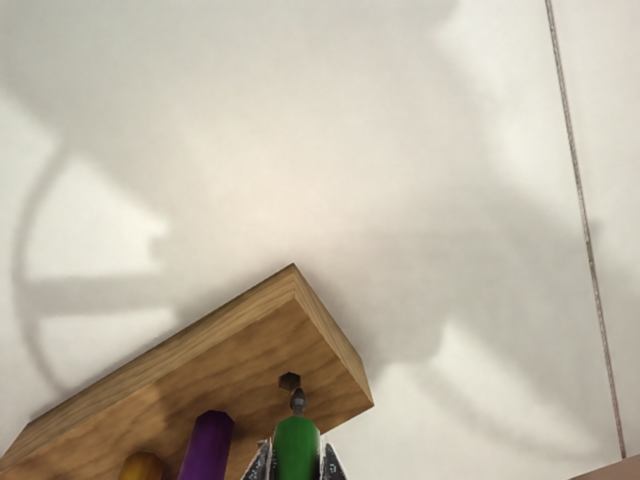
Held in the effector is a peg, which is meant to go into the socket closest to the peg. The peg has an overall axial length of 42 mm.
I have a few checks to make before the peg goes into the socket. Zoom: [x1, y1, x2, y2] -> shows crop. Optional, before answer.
[250, 330, 400, 480]
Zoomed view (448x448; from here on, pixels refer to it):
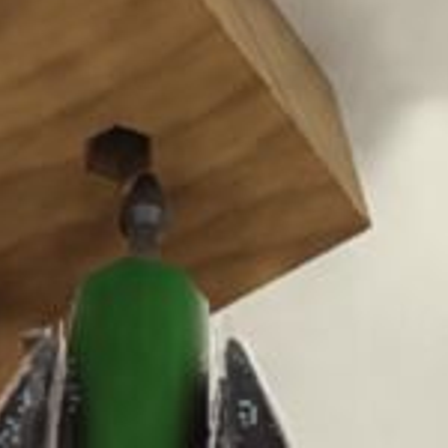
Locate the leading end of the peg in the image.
(147, 177)
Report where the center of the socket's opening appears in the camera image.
(118, 155)
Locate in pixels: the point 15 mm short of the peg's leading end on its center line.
(139, 300)
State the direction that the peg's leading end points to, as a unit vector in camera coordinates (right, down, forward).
[0.00, -0.36, 0.93]
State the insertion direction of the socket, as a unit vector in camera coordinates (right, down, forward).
[-0.08, -0.34, 0.94]
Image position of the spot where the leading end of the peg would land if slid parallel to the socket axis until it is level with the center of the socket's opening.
(147, 169)
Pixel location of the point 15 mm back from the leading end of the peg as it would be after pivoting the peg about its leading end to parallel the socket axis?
(152, 297)
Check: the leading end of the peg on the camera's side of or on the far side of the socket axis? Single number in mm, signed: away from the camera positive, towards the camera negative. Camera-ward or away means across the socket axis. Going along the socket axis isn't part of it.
2
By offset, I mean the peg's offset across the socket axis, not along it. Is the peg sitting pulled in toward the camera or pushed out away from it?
Pushed out away from the camera, 2 mm.
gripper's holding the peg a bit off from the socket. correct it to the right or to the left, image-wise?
to the left
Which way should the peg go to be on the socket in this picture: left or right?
left
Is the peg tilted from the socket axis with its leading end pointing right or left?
right
